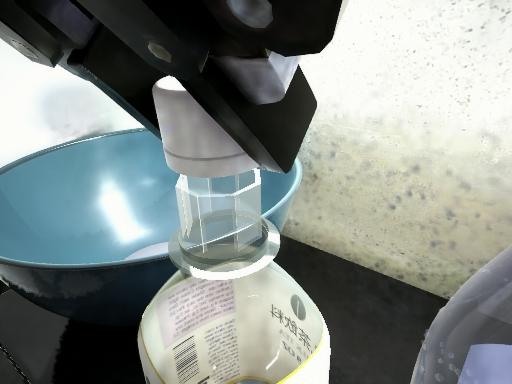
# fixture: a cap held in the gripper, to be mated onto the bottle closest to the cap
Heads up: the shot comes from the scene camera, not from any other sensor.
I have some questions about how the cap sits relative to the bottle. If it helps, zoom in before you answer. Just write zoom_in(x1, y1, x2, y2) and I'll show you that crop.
zoom_in(130, 80, 300, 250)
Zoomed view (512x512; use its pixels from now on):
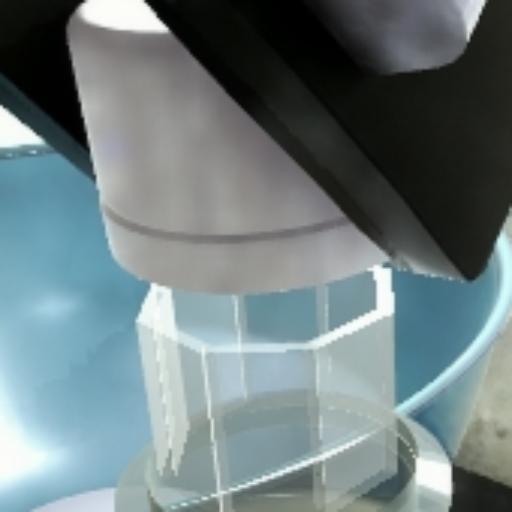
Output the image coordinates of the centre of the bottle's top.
(268, 294)
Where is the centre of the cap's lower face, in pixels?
(276, 219)
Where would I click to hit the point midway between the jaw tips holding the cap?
(329, 143)
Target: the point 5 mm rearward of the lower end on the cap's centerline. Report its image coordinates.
(268, 165)
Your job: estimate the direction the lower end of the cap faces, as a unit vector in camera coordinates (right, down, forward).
[0.08, 0.86, 0.50]
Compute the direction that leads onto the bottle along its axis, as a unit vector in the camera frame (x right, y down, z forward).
[0.03, 0.90, 0.44]
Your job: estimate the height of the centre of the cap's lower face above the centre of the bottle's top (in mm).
6.5
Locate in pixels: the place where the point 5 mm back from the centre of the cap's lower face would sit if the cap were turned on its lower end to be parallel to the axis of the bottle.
(272, 164)
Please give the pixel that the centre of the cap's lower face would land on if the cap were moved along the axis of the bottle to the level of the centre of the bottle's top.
(281, 286)
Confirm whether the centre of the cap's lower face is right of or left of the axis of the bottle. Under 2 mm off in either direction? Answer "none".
none
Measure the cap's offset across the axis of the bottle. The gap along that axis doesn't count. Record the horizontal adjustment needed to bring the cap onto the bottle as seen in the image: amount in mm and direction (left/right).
1.2 mm left
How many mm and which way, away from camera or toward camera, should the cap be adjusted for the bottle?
1.5 mm toward the camera.
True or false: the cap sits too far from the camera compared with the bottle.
True
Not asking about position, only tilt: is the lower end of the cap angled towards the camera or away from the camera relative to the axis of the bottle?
Away
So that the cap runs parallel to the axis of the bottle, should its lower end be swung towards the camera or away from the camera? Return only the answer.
Towards
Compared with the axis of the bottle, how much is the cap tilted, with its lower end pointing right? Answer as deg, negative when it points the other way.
4
